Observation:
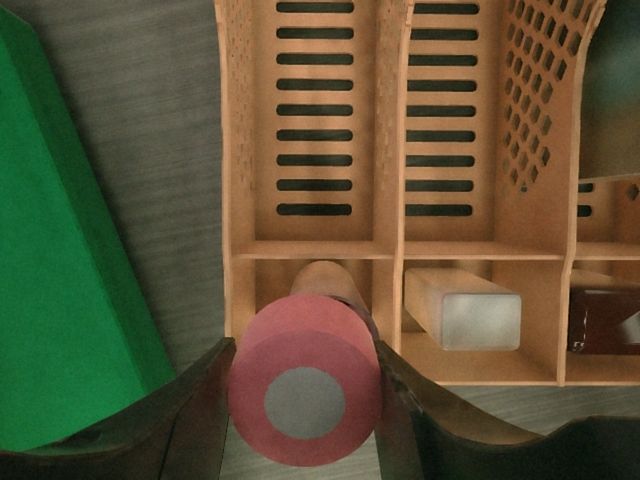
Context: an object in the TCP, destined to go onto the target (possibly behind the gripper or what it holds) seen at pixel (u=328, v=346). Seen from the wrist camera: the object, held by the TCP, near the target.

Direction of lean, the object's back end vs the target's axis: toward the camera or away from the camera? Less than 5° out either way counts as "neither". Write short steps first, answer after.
If it were straight, the object would be seen about 20° from end-on
It's seen about 28° from end-on
Its back end leans 28 - 20 = 8° away from the camera, so its leading end points toward the camera
Answer: Away

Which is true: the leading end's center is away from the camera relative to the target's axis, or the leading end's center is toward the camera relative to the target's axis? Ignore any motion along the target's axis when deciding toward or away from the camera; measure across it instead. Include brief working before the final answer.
Leading end at (307, 358), target at (328, 346)
Gap along the axis ≈ 30.3 mm
Pushed straight on, it lands at (308, 331)
Its miss has a component of 15.1 px toward the camera
Scale that way ≈ 2.47 px/mm
Offset = 15.1 / 2.47 = 6.1 mm
Answer: Toward

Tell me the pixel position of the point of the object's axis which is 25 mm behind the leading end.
(304, 403)

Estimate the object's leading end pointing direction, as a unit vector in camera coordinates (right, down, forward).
[-0.01, -0.22, 0.98]

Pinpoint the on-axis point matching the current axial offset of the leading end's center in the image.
(331, 375)
